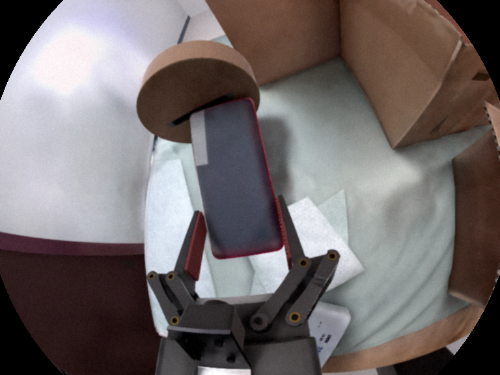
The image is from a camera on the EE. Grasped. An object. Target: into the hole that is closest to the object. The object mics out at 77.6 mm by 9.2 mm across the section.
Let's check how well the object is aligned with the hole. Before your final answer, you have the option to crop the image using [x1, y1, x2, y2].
[100, 50, 350, 300]
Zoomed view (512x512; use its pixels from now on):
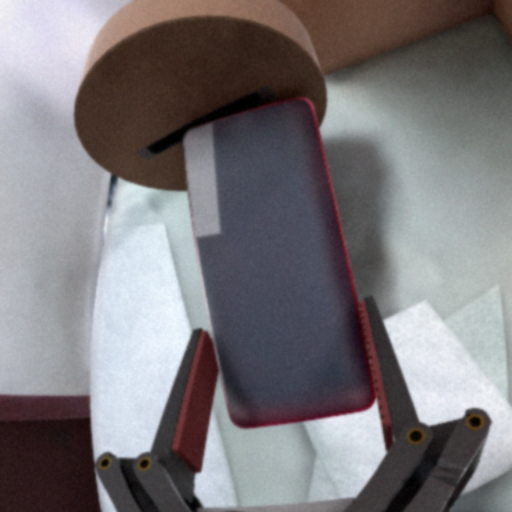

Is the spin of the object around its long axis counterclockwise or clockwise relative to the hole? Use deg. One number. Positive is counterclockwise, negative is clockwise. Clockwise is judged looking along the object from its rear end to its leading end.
-10.5

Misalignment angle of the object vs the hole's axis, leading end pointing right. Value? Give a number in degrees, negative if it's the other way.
-2.4

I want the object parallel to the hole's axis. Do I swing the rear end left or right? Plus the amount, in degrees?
left, 2.4°

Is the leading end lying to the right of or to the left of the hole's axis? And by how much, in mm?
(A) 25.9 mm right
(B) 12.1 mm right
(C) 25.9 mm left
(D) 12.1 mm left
A

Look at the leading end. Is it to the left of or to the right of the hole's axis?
right

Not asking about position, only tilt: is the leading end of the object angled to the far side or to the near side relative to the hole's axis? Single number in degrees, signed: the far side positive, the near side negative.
-12.2

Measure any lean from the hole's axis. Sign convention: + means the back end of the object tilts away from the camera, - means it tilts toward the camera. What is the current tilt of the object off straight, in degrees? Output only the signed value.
+12.2

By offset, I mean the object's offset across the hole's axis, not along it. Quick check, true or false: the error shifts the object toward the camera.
True

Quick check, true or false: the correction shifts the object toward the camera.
False

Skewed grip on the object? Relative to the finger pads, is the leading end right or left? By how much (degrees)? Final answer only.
left, 0.6°
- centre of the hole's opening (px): (201, 124)
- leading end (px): (245, 114)
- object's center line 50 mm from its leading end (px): (259, 194)
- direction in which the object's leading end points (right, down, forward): [-0.20, -0.98, 0.07]
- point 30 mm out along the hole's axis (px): (203, 164)
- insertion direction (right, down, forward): [-0.19, -0.94, 0.28]
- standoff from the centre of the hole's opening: 3.8 mm
